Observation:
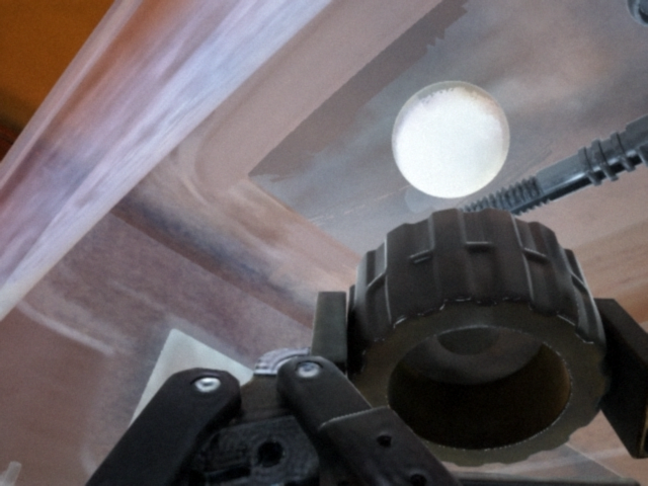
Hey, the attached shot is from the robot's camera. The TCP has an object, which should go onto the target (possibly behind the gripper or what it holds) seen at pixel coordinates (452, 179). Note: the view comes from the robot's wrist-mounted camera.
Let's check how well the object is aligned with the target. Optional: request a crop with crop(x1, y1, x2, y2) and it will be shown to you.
crop(258, 70, 648, 460)
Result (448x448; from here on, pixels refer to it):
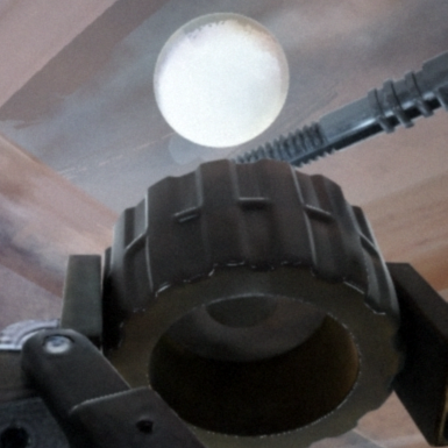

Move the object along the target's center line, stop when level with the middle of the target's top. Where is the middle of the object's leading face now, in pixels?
(226, 144)

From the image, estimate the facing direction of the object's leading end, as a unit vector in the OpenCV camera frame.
[0.08, -0.58, 0.81]

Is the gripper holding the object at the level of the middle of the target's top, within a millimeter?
No

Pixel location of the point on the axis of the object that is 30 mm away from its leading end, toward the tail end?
(250, 366)

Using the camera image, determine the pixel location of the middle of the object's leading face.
(235, 266)

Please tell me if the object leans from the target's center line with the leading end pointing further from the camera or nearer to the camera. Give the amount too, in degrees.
Further, 14 deg

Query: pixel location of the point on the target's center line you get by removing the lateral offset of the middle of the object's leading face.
(233, 248)

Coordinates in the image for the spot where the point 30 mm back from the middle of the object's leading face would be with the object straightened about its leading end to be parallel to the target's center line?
(244, 386)

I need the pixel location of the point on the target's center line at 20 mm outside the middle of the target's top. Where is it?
(228, 183)

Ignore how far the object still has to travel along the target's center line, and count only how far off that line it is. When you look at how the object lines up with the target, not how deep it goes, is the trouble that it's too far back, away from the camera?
Yes

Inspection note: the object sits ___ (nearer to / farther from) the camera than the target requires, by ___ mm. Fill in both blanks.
Farther from, 6.9 mm

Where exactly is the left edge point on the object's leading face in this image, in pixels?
(105, 277)

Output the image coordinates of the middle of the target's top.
(223, 126)
